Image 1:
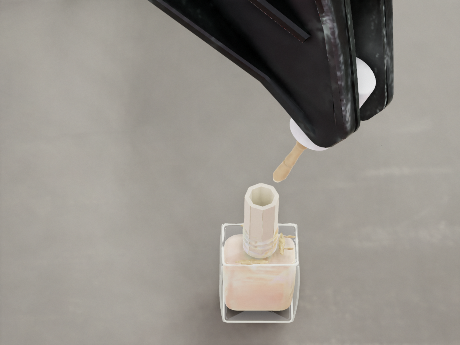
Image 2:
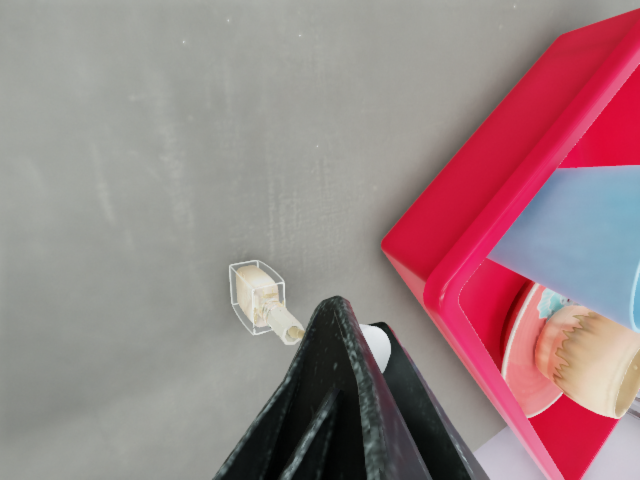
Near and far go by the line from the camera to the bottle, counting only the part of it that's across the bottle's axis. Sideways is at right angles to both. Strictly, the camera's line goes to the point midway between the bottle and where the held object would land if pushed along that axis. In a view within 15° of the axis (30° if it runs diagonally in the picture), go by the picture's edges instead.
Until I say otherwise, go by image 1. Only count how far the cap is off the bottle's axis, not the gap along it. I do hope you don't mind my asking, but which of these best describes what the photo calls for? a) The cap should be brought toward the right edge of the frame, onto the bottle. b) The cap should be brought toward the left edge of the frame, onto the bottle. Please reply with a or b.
b

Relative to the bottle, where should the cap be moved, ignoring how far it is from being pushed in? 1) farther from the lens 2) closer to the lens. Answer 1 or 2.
2

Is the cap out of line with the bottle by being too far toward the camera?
No

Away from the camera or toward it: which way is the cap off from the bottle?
away

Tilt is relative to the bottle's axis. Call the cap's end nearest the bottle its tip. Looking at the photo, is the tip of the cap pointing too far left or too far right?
It's pointing too far left.
